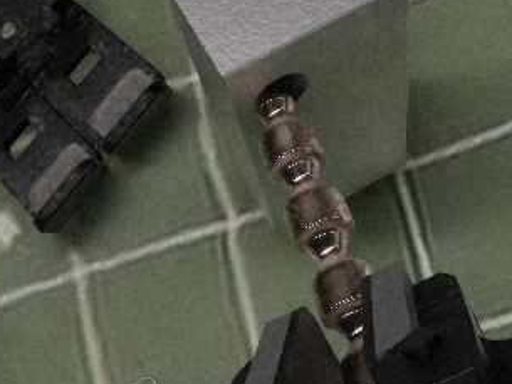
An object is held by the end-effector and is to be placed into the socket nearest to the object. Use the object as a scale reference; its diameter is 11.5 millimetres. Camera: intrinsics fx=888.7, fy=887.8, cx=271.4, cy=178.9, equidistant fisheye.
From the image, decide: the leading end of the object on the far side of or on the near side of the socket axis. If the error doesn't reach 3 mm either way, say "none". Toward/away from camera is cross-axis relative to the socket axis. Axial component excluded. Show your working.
Leading end at [274, 105], socket at [281, 94]
Gap along the axis ≈ 1.3 mm
Pushed straight in, it lands at [271, 100]
Its miss has a component of 0.1 px to the far side
Scale that way ≈ 2.41 px/mm
Offset = 0.1 / 2.41 = 0.0 mm
Answer: none
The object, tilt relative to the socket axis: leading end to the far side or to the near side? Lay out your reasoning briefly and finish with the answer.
If it were straight, the object would be seen about 62° from end-on
It's seen about 53° from end-on
Its rear end leans 62 - 53 = 9° to the near side, so its leading end points to the far side
Answer: Far side
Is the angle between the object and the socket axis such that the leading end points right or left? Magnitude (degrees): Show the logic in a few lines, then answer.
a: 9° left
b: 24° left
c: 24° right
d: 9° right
Leading end at [274, 105]
30 mm back along its center line: [322, 230]
If it were straight, that would be at [351, 228]
The difference has a component of 25.0 px left
At about 5.51 px/mm, that's 25.0 / 5.51 = 4.5 mm
Its rear end leans asin(4.5 / 30) = 9° that way, so its leading end points right
Answer: d
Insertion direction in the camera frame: [-0.47, -0.78, 0.41]
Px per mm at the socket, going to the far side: 2.4
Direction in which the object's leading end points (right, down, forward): [-0.29, -0.79, 0.54]
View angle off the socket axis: 62°
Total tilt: 13°
